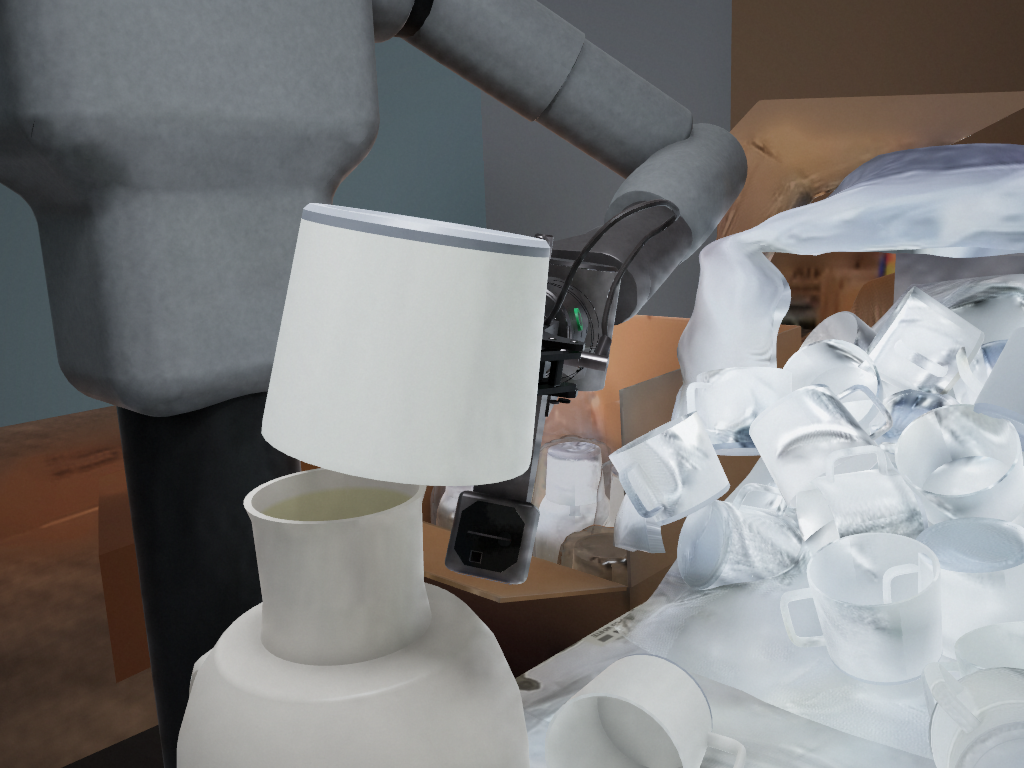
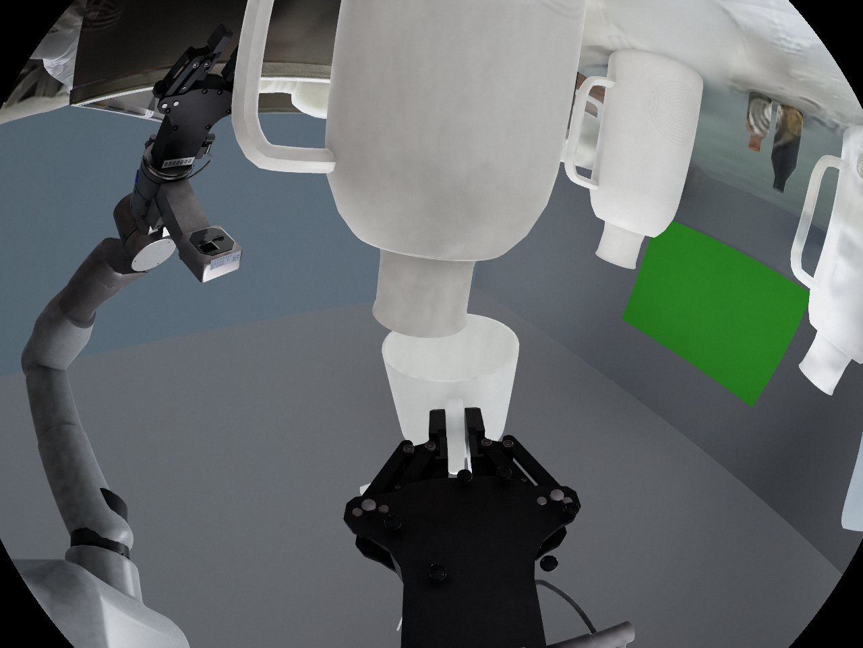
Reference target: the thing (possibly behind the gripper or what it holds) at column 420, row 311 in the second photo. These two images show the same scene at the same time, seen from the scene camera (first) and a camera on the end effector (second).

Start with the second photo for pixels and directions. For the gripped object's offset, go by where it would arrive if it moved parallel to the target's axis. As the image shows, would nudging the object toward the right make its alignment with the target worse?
Yes

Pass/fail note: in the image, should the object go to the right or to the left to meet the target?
To the left

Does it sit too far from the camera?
No.

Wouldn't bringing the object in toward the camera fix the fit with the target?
No

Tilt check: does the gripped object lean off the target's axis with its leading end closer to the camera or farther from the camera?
Farther

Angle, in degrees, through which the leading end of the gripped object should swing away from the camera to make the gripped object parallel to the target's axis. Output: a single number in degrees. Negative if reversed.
-3
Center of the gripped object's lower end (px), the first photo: (398, 442)
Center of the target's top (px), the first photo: (336, 491)
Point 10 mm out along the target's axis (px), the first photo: (334, 464)
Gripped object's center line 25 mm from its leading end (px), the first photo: (408, 370)
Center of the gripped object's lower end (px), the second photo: (450, 341)
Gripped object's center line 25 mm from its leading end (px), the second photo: (451, 372)
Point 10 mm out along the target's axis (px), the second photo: (418, 325)
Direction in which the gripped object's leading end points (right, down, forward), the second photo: [-0.06, -0.90, -0.44]
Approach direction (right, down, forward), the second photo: [0.13, -0.86, -0.49]
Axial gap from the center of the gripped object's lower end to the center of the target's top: 0.0168 m
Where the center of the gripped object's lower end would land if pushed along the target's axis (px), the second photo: (454, 319)
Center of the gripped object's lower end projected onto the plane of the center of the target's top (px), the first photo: (401, 489)

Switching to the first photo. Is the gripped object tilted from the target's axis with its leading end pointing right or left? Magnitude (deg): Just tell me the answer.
11 deg left

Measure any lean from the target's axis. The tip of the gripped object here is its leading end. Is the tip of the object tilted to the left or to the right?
The tip is tilted to the left.
